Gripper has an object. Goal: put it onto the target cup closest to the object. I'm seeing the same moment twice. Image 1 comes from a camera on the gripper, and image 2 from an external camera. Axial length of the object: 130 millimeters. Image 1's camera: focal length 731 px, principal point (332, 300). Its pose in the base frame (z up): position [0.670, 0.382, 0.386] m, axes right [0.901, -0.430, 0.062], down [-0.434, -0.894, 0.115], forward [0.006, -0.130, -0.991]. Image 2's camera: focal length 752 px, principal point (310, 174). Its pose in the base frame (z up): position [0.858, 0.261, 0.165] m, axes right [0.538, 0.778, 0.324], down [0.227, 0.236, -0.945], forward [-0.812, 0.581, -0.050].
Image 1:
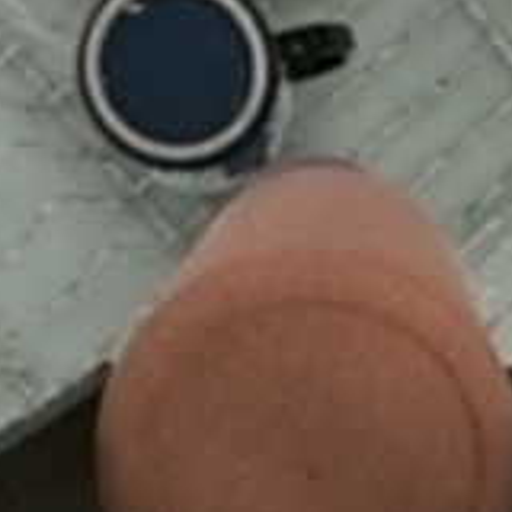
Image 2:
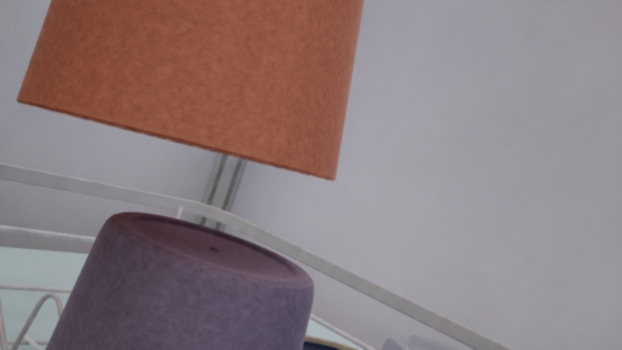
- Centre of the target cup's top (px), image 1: (326, 245)
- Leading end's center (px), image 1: (324, 303)
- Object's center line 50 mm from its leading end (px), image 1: (320, 340)
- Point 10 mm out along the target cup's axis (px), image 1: (327, 246)
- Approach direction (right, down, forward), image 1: [-0.06, -0.11, 0.99]
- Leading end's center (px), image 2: (181, 143)
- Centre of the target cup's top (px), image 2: (214, 245)
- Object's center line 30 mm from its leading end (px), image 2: (207, 37)
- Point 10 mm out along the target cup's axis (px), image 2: (226, 211)
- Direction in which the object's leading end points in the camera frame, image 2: [-0.24, 0.97, 0.00]
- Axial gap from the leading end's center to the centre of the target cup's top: 23.9 mm
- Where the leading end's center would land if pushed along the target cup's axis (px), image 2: (154, 225)
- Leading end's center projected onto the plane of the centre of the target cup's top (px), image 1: (320, 295)
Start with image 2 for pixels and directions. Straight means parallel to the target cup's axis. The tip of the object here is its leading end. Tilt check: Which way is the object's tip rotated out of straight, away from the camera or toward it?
The tip is rotated 4° toward the camera.
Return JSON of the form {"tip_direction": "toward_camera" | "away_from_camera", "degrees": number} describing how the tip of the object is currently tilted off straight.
{"tip_direction": "toward_camera", "degrees": 4}
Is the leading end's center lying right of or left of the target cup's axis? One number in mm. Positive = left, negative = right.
+17.6
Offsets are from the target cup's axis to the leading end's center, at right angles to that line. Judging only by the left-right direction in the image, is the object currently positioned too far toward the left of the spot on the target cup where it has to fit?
Yes
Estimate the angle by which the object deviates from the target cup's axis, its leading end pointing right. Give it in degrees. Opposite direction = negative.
+5
